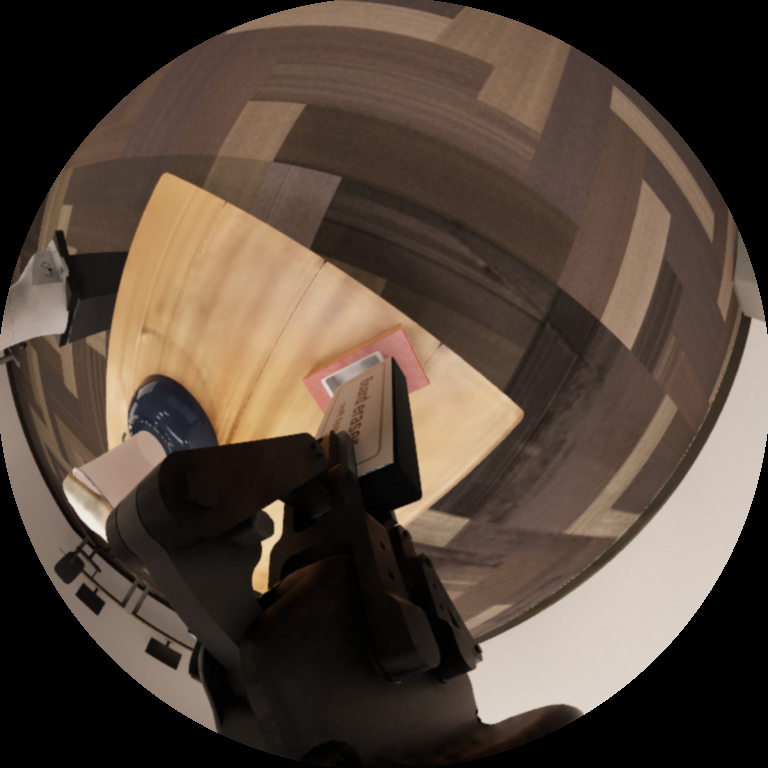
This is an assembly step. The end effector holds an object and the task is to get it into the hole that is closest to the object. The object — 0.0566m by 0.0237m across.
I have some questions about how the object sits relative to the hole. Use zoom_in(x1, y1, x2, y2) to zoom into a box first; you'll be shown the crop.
zoom_in(290, 320, 500, 530)
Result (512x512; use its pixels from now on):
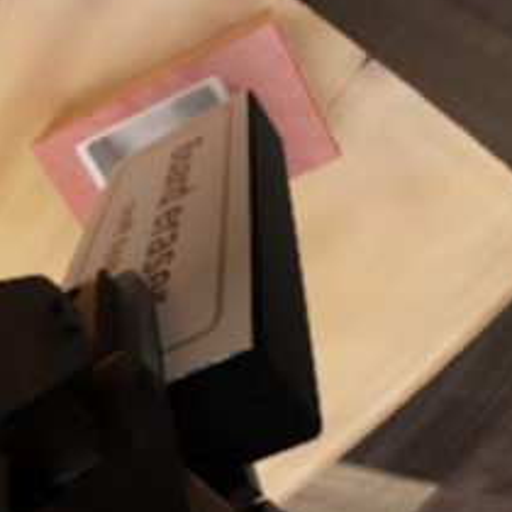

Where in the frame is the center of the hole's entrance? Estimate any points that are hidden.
[159, 141]

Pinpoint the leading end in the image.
[196, 152]

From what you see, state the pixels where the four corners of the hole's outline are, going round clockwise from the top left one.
[84, 146], [209, 82], [238, 136], [114, 195]

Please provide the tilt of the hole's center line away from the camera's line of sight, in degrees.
21 degrees

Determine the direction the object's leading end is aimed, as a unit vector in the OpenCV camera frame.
[0.02, -0.38, 0.92]

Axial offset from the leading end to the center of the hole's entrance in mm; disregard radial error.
Can't tell exactly from this far: about 13 to 40 mm. A closer look would settle it.

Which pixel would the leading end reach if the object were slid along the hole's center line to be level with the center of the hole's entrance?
[202, 124]

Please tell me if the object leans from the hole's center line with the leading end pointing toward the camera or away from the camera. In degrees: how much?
toward, 1 degree

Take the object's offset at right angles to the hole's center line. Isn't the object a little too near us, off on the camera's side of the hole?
Yes

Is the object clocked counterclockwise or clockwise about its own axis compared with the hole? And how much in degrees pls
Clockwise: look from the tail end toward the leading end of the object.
counterclockwise, 4 degrees

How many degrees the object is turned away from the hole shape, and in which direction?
4° counterclockwise

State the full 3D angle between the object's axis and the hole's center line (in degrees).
1 degree
